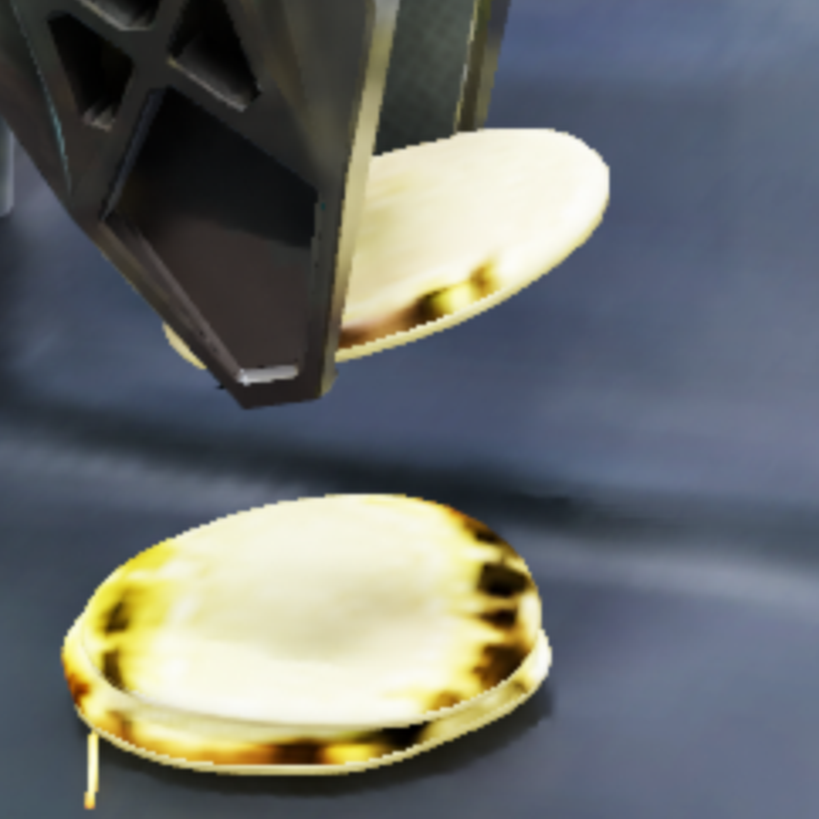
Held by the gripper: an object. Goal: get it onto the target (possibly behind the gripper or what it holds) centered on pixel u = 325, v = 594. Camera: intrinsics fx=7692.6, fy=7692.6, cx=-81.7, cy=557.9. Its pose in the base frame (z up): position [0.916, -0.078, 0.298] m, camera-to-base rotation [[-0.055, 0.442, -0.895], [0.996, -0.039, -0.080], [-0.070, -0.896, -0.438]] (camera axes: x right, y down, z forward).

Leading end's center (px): [394, 271]
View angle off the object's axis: 70°
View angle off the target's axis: 64°
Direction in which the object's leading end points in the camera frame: [0.36, 0.86, 0.36]
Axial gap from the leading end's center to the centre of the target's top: 25 mm
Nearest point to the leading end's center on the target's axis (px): [308, 268]
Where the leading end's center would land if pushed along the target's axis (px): [409, 598]
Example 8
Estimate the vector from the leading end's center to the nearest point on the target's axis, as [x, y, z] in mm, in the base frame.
[-1.1, -6.0, 0.0]
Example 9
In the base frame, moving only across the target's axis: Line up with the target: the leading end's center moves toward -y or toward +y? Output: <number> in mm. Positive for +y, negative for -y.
-6
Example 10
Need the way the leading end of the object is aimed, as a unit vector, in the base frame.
[0.04, 0.29, -0.96]
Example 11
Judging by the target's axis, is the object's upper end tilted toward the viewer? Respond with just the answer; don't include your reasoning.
No
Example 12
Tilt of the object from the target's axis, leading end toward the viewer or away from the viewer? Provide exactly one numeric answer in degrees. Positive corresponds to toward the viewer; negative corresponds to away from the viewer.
3
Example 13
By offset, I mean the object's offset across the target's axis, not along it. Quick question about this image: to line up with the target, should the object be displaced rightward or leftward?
It should be displaced leftward.
